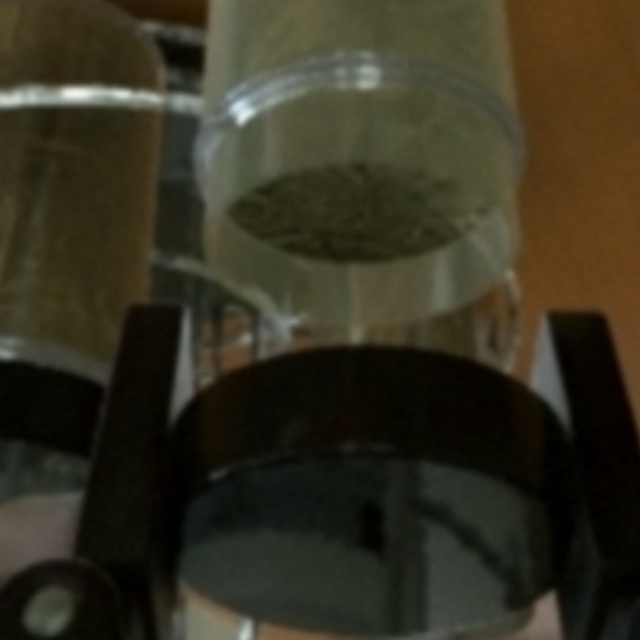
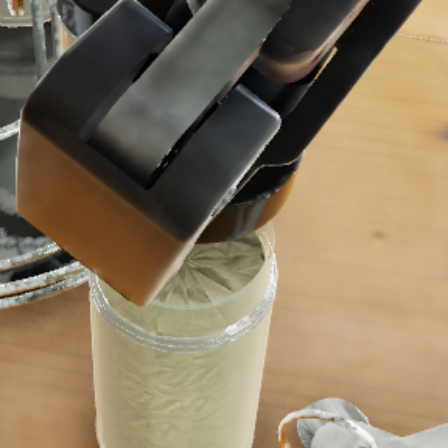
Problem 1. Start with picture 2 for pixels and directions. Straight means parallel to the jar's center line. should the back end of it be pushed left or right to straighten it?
left
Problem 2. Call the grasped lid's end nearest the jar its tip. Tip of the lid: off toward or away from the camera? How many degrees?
Away, 2.5°
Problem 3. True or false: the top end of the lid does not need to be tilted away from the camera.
False
